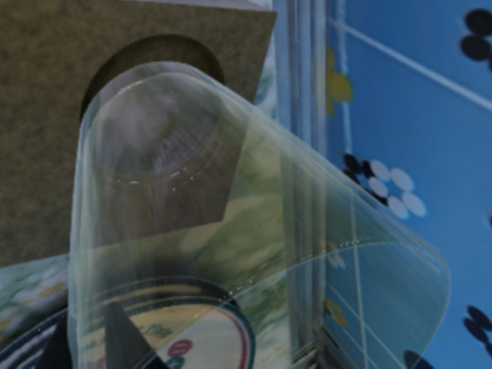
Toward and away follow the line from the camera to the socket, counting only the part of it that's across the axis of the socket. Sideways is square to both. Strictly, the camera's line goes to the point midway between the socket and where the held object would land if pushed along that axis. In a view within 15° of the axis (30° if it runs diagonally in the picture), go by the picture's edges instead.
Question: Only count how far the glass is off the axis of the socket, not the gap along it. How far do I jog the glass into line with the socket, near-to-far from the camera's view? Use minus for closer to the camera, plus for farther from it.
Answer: -2.6 mm
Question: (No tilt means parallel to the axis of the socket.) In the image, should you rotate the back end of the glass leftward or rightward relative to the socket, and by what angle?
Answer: Rightward, 6°
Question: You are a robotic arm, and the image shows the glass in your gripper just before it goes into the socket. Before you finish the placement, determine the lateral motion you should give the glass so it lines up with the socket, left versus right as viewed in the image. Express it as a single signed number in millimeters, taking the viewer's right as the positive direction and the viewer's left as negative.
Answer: +5.8 mm
